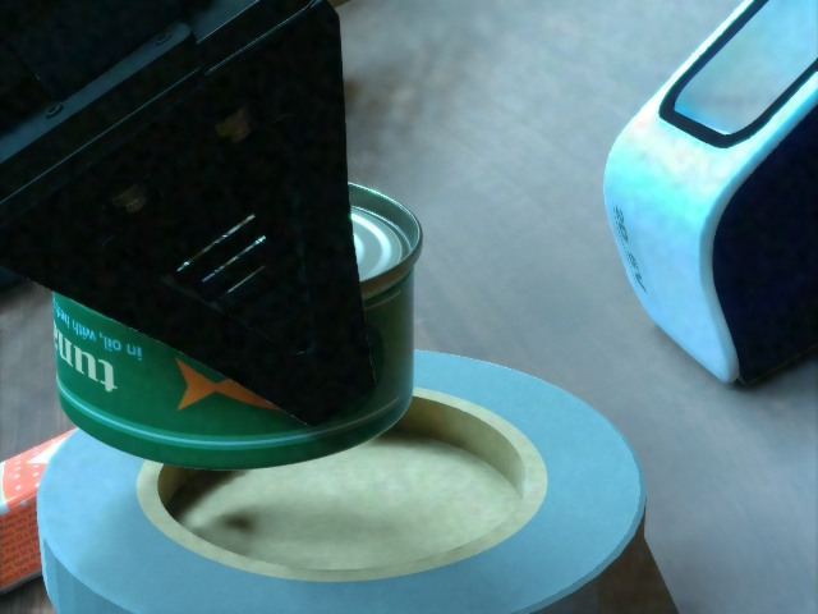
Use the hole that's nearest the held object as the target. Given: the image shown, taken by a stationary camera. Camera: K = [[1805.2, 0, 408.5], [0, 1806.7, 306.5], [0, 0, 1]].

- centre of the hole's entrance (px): [342, 472]
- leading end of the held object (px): [237, 392]
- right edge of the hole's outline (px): [525, 465]
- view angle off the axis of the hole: 61°
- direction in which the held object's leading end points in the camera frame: [-0.02, 0.92, 0.39]
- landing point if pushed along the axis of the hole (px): [241, 474]
